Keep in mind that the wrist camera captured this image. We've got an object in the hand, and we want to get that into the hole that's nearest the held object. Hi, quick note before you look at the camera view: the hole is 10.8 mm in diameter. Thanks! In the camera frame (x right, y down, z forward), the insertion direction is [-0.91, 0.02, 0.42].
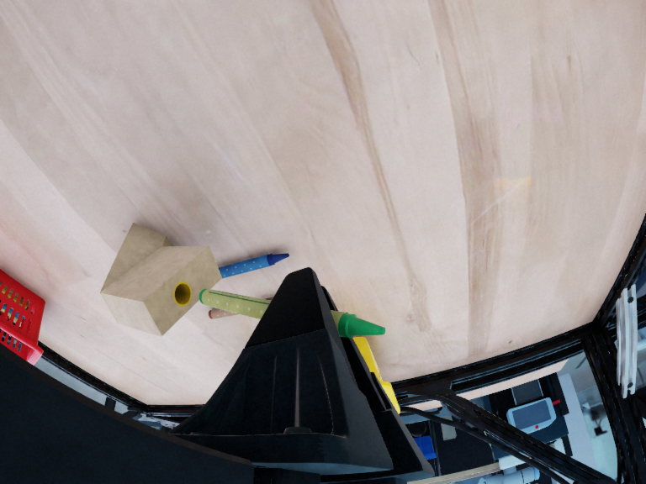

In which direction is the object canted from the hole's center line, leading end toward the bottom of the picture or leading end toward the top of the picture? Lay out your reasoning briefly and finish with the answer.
Leading end at (205, 296)
50 mm back along its center line: (280, 313)
If it were straight, that would be at (296, 305)
The difference has a component of 8.4 px toward the bottom of the picture
At about 2.63 px/mm, that's 8.4 / 2.63 = 3.2 mm
Its back end leans asin(3.2 / 50) = 4° that way, so its leading end points toward the top of the picture
Answer: up
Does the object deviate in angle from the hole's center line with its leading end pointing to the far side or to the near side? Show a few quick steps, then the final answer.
Leading end at (205, 296)
50 mm back along its center line: (280, 313)
If it were straight, that would be at (296, 305)
The difference has a component of 13.1 px to the near side
At about 1.35 px/mm, that's 13.1 / 1.35 = 9.7 mm
Its back end leans asin(9.7 / 50) = 11° that way, so its leading end points to the far side
Answer: far side
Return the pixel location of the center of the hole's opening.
(182, 294)
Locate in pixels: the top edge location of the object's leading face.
(206, 288)
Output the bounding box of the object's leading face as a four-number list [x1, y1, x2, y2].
[198, 288, 211, 304]
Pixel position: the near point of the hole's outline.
(174, 293)
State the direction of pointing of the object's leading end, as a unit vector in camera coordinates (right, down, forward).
[-0.80, 0.00, 0.60]
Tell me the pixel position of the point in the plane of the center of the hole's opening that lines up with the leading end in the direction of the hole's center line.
(182, 293)
